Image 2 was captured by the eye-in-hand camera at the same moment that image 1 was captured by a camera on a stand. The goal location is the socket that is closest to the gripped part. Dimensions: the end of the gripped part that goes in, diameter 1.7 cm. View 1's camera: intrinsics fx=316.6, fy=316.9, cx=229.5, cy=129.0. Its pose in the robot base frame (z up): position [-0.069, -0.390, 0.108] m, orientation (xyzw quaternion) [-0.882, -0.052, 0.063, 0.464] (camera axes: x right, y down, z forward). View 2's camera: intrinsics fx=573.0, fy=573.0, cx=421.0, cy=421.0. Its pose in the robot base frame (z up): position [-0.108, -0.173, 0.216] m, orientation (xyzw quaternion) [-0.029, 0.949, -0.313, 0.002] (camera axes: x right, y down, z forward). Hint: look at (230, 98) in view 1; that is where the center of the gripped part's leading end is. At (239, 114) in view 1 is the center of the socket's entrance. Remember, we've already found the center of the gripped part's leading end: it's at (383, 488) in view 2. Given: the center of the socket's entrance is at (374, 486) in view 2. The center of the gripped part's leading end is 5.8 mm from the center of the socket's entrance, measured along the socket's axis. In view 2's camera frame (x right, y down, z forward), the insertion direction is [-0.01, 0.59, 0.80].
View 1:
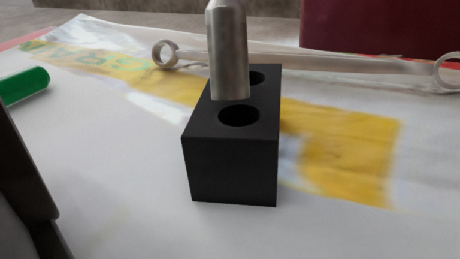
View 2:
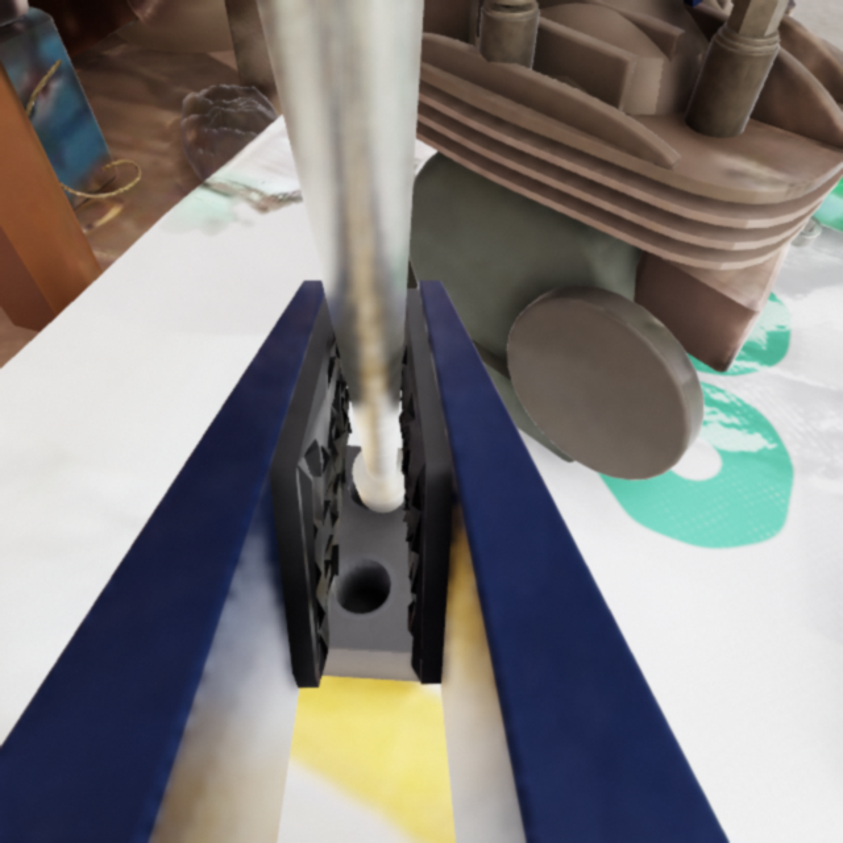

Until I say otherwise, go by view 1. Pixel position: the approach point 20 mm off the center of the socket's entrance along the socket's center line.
(236, 71)
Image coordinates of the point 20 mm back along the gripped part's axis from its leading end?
(228, 50)
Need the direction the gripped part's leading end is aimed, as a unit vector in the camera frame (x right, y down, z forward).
[0.05, 0.98, 0.21]
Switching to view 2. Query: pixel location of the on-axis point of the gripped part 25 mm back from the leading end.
(381, 477)
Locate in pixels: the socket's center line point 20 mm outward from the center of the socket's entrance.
(370, 455)
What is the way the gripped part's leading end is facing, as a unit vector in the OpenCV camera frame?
[-0.04, 0.25, 0.97]
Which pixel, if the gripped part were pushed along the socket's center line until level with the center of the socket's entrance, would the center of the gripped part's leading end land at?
(383, 496)
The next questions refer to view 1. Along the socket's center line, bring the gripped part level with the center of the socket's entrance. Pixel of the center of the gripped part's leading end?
(231, 109)
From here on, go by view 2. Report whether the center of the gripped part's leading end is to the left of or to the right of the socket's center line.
Right
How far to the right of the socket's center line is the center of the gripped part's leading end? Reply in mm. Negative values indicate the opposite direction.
3.1
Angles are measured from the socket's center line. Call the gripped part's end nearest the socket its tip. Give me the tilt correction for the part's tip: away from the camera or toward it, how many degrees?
Toward the camera, 22°
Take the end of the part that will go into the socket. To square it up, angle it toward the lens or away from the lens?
Toward the lens
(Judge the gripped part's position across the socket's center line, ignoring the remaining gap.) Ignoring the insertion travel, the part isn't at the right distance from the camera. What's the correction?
Move it farther from the camera.
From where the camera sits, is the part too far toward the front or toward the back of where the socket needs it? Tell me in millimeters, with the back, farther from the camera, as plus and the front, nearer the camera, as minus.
-4.6 mm
